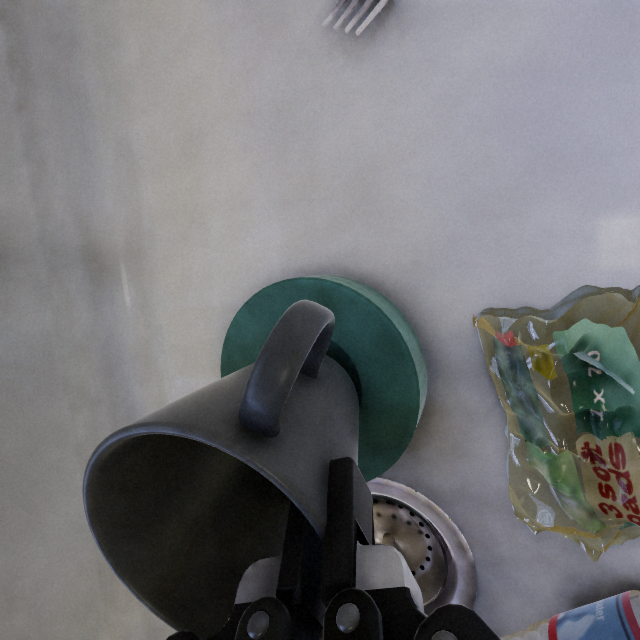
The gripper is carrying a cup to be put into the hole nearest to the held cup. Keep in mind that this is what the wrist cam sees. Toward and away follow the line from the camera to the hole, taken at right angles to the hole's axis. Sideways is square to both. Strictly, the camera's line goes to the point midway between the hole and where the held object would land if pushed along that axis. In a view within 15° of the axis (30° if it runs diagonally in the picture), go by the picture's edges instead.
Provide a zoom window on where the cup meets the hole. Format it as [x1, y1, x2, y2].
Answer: [100, 290, 420, 610]
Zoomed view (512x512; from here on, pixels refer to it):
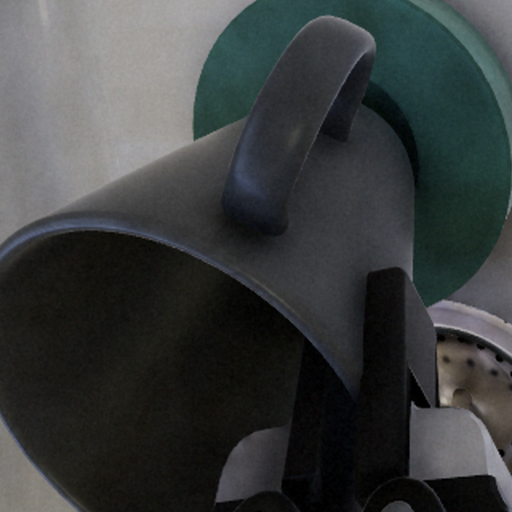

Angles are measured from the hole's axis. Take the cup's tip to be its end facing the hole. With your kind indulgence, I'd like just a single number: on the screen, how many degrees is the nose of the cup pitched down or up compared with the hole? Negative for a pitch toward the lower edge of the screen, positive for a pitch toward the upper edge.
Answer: +11°

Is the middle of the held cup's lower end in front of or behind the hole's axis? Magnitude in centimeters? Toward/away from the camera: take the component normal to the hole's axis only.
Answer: in front, 0.08 cm

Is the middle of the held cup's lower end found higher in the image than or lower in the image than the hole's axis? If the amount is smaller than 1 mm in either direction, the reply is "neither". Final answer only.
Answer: lower

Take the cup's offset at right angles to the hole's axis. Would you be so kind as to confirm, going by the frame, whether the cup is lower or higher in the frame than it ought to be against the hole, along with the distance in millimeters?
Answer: Lower, 3.6 mm

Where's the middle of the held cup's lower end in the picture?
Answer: [331, 168]

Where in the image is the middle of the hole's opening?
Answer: [333, 154]

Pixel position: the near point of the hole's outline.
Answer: [397, 105]

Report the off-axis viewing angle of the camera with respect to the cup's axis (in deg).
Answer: 36°

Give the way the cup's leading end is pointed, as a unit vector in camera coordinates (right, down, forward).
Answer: [0.30, -0.31, 0.90]

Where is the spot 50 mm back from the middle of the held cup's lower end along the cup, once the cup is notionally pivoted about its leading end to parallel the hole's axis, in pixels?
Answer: [251, 232]

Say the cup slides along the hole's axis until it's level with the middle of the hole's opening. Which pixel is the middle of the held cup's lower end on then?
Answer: [340, 161]

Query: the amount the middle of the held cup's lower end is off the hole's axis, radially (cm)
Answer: 0.37 cm
